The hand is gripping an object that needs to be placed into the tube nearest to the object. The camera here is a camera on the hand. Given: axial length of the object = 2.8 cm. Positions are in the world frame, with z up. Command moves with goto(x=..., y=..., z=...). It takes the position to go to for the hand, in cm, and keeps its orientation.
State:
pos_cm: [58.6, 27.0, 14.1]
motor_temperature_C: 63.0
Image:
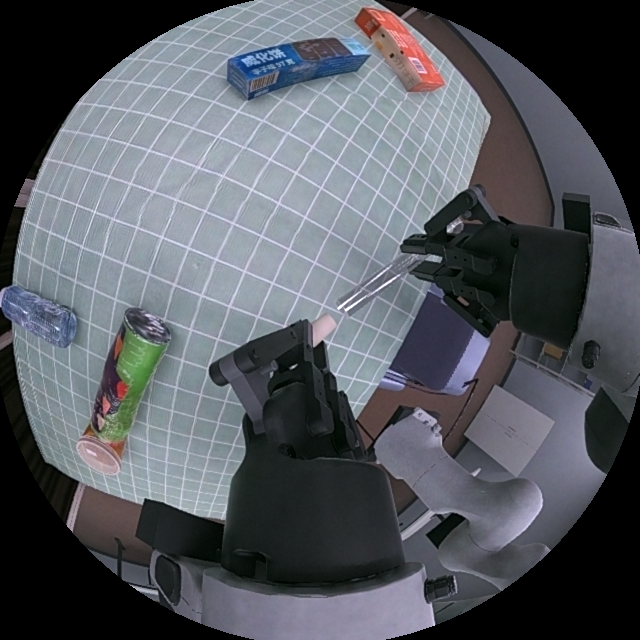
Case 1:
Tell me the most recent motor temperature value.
63.0 C
